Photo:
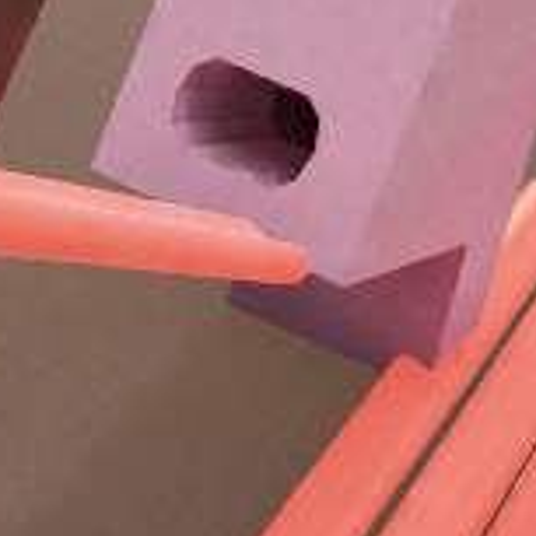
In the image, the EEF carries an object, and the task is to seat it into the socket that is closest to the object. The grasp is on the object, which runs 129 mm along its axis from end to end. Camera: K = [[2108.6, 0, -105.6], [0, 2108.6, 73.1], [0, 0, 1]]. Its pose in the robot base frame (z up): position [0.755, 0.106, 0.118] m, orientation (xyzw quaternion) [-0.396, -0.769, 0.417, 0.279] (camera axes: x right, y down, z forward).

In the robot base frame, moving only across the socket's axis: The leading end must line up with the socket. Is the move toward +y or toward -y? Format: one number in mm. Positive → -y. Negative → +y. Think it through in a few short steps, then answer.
Move toward the bottom of the picture ≈ -8.9 mm, along [0.35, 0.50, -0.79]
Move away from the viewer ≈ 1.4 mm, along [0.20, -0.86, -0.46]
y: -8.9 × 0.5 + 1.4 × -0.86 = -5.7 mm
Answer: 5.7
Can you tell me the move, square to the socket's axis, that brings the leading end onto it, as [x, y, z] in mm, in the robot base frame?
[-2.8, -5.6, 6.4]
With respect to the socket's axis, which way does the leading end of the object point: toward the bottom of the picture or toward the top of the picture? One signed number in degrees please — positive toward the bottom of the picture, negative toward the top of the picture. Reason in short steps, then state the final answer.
Leading end at [264, 251]
30 mm back along its center line: [125, 229]
If it were straight, that would be at [103, 293]
The difference has a component of 59.7 px toward the top of the picture
At about 18.6 px/mm, that's 59.7 / 18.6 = 3.2 mm
Its tail end leans asin(3.2 / 30) = 6° that way, so its leading end points toward the bottom of the picture
Answer: 6
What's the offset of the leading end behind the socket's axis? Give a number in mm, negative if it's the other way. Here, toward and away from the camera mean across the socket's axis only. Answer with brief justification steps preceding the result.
Leading end at [264, 251], socket at [243, 122]
Gap along the axis ≈ 5.0 mm
Pushed straight in, it lands at [285, 245]
Its miss has a component of 18.9 px toward the viewer
Scale that way ≈ 14.0 px/mm
Offset = 18.9 / 14.0 = 1.3 mm
Answer: -1.3
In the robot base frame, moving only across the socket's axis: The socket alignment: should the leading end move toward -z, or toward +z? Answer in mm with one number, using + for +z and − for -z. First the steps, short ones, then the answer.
Move toward the bottom of the picture ≈ -8.9 mm, along [0.35, 0.50, -0.79]
Move away from the viewer ≈ 1.4 mm, along [0.20, -0.86, -0.46]
z: -8.9 × -0.79 + 1.4 × -0.46 = 6.4 mm
Answer: 6.4
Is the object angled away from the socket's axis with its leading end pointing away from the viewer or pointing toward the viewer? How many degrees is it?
away, 3°
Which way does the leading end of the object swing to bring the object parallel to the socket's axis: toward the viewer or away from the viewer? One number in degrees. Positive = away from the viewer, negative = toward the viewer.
-3
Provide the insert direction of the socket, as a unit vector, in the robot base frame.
[-0.92, 0.00, -0.40]
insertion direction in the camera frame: [0.45, 0.00, 0.89]
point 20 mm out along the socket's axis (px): [146, 129]
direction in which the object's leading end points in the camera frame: [0.41, 0.12, 0.91]
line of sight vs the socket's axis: 17°
